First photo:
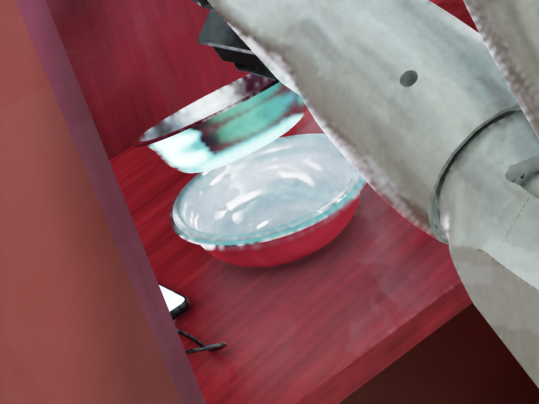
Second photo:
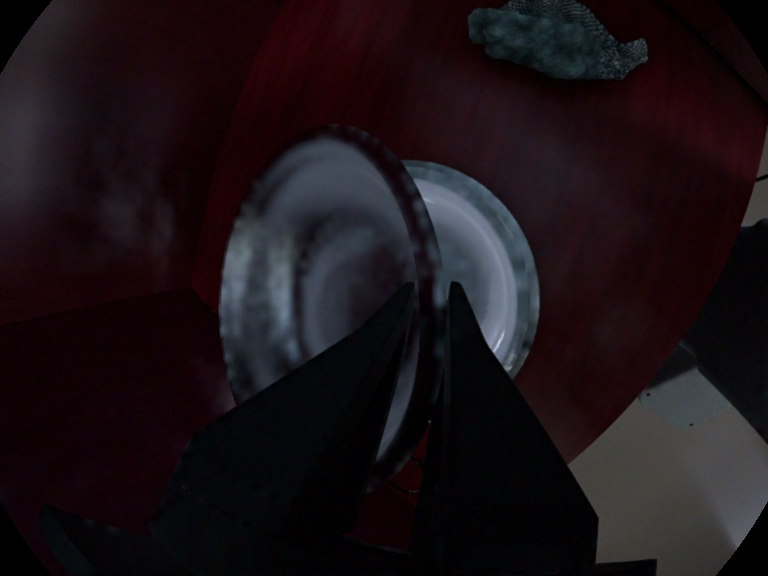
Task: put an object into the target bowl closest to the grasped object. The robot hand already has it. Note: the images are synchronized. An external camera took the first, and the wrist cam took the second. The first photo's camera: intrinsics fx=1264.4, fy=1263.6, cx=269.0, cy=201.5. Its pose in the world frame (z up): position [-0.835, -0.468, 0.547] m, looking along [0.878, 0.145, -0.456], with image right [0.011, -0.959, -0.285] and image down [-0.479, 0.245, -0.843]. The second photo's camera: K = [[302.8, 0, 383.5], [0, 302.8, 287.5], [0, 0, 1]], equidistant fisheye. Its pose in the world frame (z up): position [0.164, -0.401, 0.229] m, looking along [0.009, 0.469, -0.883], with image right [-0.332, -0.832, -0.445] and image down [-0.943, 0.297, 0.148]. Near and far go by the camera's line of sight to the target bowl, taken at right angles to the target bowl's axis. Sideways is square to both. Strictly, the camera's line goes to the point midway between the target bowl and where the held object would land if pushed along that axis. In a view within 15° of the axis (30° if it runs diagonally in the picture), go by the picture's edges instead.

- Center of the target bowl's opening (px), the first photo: (267, 183)
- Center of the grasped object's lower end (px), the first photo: (247, 146)
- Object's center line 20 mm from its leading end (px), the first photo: (237, 125)
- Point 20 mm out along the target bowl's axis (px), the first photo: (260, 163)
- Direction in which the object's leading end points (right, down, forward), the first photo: [0.44, 0.87, 0.19]
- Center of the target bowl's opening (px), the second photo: (390, 301)
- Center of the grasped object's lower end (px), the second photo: (349, 310)
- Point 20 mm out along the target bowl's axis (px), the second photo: (376, 307)
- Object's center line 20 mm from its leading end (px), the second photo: (320, 311)
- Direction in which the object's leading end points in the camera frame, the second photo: [0.66, 0.03, 0.75]
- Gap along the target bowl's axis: 38.0 mm
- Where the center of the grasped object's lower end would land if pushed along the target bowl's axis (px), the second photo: (379, 298)
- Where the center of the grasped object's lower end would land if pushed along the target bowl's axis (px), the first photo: (259, 183)

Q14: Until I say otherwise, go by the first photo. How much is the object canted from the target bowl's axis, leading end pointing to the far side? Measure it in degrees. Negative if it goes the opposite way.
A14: -16

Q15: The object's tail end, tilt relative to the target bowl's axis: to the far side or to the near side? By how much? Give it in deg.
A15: Far side, 16 degrees

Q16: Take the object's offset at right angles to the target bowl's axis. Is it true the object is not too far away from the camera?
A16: No

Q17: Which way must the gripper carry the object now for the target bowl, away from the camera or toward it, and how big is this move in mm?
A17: Toward the camera, 5.2 mm.

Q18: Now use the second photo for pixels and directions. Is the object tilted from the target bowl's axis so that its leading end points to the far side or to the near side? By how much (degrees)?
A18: Near side, 10 degrees

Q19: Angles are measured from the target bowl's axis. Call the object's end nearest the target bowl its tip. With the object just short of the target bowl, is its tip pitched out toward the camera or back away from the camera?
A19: Out toward the camera
